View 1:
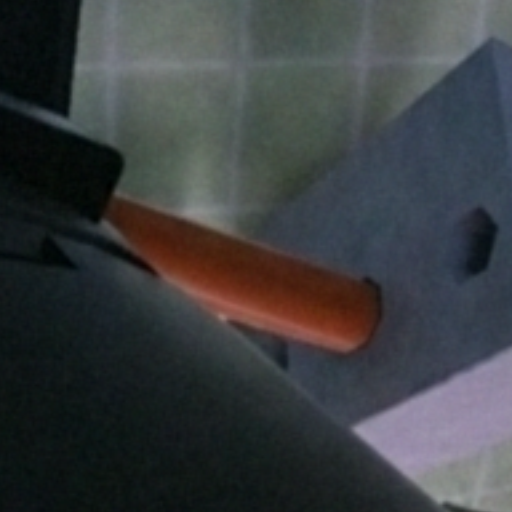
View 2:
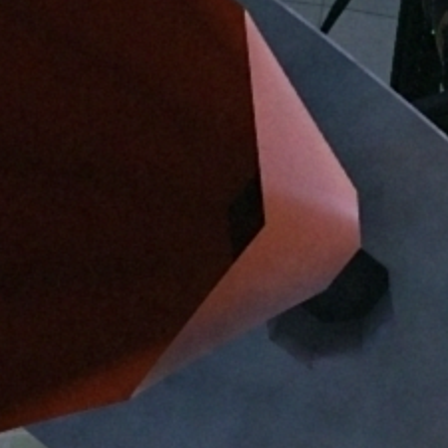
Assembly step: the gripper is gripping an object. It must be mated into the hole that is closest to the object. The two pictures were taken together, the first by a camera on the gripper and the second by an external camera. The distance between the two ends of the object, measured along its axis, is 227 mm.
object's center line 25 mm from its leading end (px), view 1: [270, 289]
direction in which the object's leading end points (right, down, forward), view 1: [0.81, 0.33, 0.48]
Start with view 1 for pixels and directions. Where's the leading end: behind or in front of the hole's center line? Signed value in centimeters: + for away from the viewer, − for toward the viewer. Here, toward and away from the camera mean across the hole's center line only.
-1.3
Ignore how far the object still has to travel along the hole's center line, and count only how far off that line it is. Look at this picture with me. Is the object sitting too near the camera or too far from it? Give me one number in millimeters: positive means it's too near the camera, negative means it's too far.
+13 mm
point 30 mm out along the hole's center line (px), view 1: [255, 281]
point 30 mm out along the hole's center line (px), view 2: [305, 383]
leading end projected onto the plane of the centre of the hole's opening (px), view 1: [385, 325]
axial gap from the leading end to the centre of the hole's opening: 0.9 cm
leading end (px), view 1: [353, 315]
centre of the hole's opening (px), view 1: [358, 314]
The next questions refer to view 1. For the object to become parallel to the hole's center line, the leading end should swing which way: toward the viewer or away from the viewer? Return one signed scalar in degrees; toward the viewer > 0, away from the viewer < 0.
9
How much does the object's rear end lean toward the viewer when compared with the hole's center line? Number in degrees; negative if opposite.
9
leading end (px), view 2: [292, 226]
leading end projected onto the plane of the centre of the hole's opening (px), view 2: [302, 220]
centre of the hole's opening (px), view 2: [328, 305]
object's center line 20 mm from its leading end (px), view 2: [250, 215]
